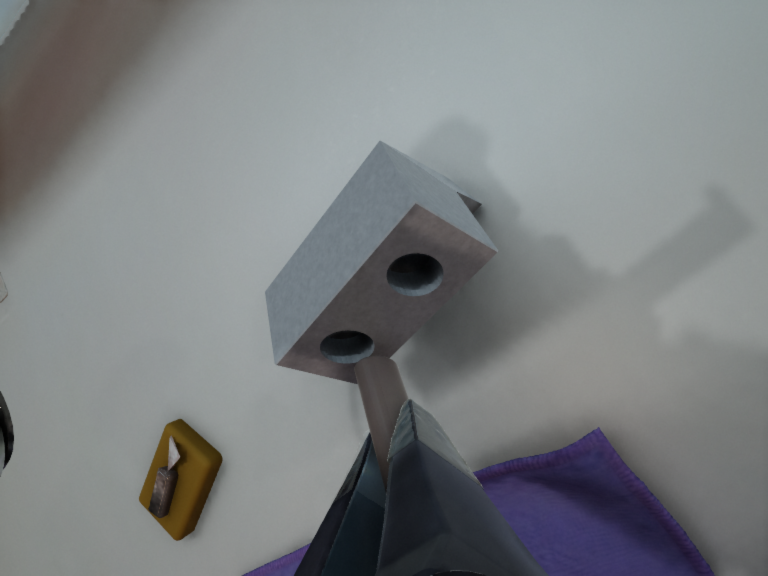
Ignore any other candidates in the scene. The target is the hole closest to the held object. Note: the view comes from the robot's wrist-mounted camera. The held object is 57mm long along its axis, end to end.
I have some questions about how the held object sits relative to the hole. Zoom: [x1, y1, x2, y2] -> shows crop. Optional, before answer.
[300, 290, 490, 480]
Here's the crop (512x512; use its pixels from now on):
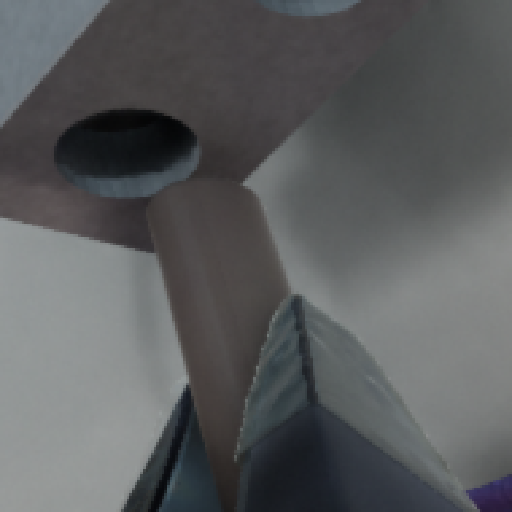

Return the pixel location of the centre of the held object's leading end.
(205, 209)

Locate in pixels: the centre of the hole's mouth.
(129, 155)

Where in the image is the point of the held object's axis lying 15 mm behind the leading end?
(237, 315)

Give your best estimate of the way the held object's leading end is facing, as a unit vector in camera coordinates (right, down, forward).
[-0.25, -0.67, 0.69]

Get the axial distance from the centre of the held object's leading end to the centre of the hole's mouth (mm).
6.0

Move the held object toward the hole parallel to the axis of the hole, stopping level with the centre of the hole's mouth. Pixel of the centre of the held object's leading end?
(192, 170)

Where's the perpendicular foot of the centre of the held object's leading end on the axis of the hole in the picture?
(140, 194)

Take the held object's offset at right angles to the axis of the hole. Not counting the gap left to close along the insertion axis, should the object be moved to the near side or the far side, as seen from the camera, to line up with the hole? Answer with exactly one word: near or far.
near

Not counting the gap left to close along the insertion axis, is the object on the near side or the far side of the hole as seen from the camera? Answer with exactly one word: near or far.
far

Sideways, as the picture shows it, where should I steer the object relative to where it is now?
Further left

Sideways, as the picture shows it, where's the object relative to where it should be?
Too far right

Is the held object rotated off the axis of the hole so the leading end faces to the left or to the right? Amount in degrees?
0.9° right
